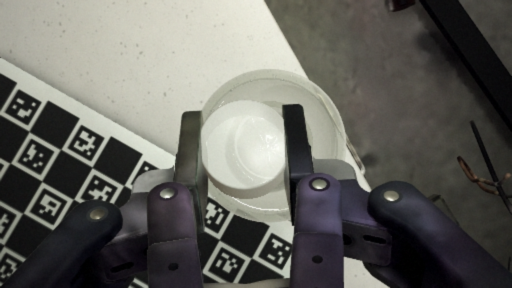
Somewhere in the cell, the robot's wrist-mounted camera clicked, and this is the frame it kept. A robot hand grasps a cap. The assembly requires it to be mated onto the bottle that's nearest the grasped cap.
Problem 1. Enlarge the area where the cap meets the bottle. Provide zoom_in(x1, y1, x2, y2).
zoom_in(130, 0, 390, 260)
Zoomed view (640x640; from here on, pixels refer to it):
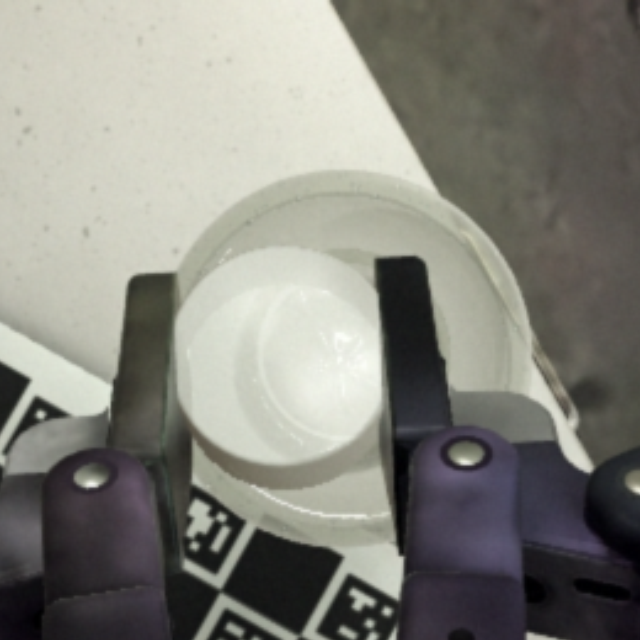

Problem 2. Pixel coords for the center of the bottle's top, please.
x=345, y=354

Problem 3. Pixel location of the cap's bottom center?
x=286, y=385

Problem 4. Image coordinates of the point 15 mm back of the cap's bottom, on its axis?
x=282, y=357

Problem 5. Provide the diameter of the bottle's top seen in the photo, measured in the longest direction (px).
214 px

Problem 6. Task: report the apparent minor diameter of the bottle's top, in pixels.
211 px

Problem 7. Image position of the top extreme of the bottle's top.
x=345, y=247

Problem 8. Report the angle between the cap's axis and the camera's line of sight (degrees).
14°

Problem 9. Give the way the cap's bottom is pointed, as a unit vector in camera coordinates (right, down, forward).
[0.02, 0.26, 0.97]

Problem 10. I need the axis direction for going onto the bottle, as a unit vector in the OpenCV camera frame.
[0.02, 0.02, 1.00]

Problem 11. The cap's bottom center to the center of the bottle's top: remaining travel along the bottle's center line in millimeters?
Hard to tell when looking along the axis: about 14 to 38 mm. A look from the side would help.

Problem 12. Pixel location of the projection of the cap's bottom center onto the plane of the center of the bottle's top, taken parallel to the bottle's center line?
x=291, y=384

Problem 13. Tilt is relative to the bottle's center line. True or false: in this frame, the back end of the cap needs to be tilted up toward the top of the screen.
False

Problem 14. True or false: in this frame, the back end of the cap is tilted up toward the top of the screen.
True

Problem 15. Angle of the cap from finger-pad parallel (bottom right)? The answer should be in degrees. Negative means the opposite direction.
0

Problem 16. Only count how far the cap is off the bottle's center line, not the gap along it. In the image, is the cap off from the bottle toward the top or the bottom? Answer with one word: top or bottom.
bottom
